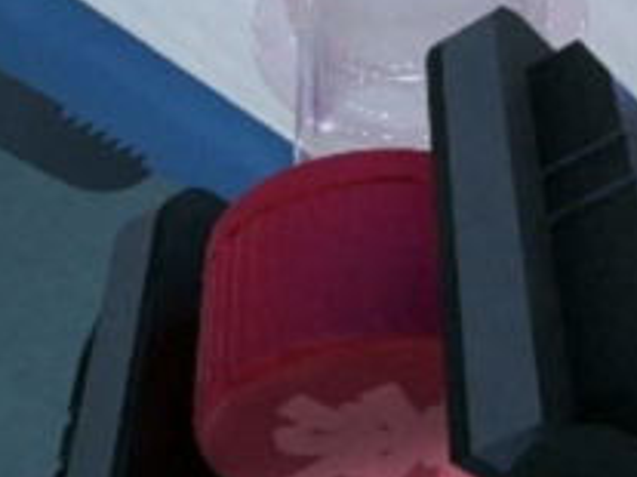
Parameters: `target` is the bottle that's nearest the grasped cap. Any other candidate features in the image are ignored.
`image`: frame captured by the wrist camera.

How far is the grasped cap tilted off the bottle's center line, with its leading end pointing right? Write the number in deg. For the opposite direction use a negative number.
1

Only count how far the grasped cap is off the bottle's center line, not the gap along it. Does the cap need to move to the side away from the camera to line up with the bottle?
No

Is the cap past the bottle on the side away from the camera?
Yes
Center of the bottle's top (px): (434, 156)
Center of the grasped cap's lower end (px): (383, 257)
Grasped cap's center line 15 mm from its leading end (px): (387, 424)
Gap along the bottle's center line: 8.4 mm
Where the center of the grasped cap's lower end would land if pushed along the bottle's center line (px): (379, 179)
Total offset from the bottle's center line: 5.6 mm
